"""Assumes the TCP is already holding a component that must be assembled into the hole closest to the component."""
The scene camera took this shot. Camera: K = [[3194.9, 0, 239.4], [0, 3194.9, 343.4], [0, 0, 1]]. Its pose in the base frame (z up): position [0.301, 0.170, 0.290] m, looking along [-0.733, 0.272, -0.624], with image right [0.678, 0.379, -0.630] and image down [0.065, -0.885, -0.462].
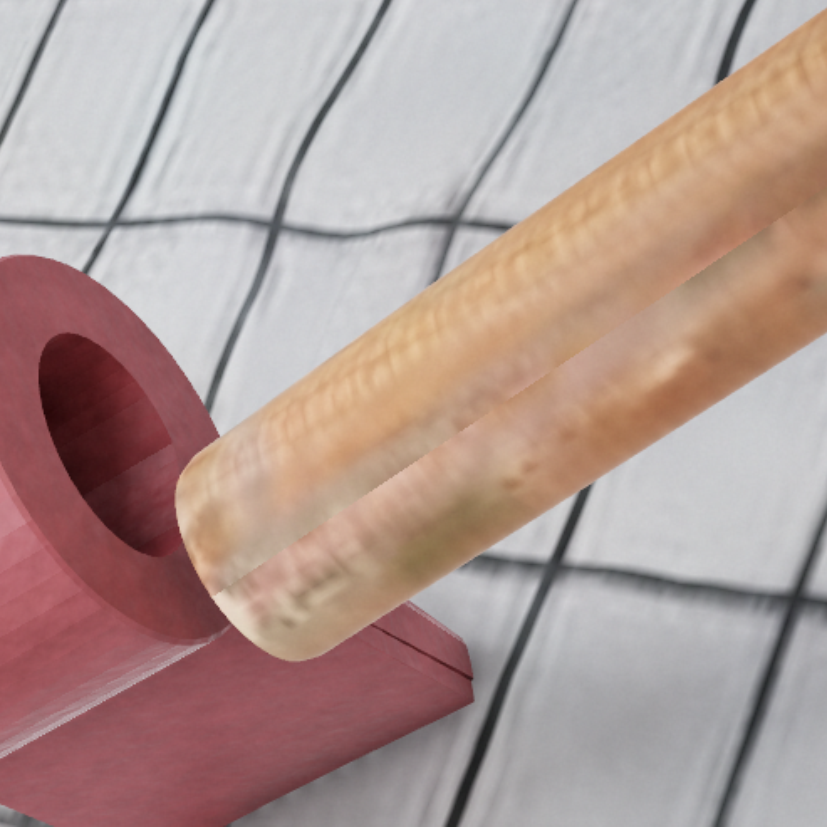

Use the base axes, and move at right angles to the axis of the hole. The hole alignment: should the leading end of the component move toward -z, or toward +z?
+z

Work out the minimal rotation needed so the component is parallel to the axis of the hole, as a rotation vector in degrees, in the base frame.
[-2, 2, -3]

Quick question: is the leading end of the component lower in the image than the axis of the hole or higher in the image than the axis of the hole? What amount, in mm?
lower, 19 mm

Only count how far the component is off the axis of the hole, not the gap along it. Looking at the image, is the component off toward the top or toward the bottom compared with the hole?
It's off toward the bottom of the image.

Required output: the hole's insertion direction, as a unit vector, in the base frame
[-0.81, -0.59, 0.00]

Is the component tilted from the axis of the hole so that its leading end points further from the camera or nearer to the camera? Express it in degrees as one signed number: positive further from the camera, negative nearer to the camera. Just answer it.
0

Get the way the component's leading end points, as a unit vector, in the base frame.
[-0.78, -0.63, -0.05]

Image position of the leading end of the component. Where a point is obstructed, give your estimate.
(244, 565)

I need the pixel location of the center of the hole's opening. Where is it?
(114, 443)

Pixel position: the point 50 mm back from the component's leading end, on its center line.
(598, 325)

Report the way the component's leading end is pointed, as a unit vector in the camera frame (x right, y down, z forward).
[-0.73, 0.53, 0.43]

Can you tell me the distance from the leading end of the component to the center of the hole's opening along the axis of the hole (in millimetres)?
8 mm

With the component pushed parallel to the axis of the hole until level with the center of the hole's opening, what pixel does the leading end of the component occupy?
(186, 597)
